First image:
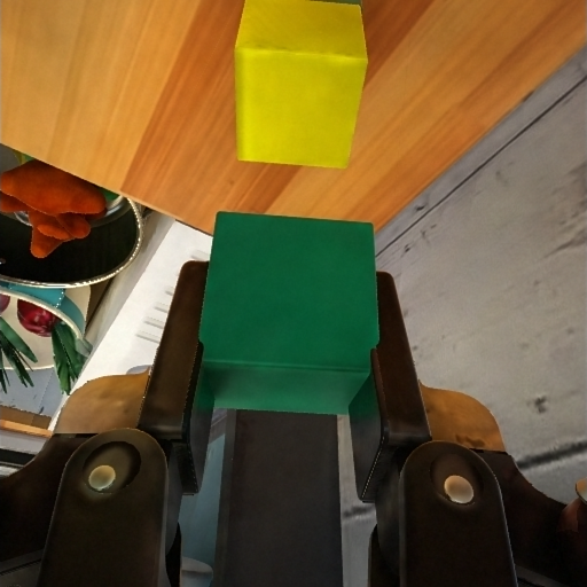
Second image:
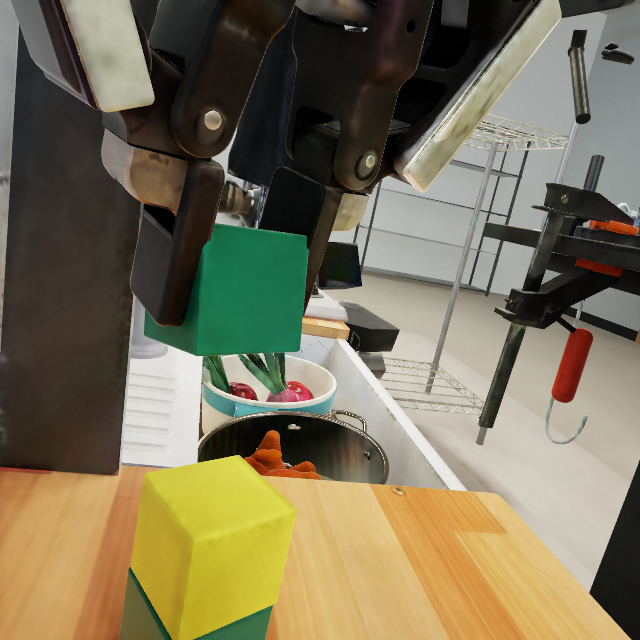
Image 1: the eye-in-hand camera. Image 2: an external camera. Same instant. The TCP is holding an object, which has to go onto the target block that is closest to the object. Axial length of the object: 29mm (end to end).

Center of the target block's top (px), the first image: [296, 115]
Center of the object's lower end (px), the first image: [290, 257]
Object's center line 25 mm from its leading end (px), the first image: [285, 370]
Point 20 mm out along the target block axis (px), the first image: [294, 167]
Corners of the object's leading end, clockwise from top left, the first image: [216, 209], [374, 220], [347, 293], [225, 285]
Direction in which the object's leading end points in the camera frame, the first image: [0.04, -0.88, 0.46]
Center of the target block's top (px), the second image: [220, 490]
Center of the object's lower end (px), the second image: [221, 344]
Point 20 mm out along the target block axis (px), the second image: [233, 419]
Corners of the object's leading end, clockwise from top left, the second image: [142, 336], [239, 334], [301, 352], [196, 357]
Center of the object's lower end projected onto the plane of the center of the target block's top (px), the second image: [199, 470]
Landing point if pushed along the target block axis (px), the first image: [295, 152]
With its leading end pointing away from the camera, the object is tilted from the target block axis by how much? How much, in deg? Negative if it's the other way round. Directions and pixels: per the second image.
-8
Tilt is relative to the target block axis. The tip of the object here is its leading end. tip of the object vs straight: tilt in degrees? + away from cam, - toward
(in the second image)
-8°
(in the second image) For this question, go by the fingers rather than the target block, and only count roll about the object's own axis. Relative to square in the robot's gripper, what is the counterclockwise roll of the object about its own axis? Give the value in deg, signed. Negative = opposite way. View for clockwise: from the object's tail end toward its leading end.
0
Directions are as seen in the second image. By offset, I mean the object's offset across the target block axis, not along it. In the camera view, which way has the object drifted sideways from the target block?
To the left
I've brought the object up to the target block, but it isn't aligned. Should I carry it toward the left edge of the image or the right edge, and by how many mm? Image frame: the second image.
The right edge, 6.2 mm
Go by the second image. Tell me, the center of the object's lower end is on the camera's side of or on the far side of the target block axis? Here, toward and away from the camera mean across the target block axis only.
Far side
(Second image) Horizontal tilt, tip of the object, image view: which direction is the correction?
Left
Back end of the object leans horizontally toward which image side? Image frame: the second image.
Left
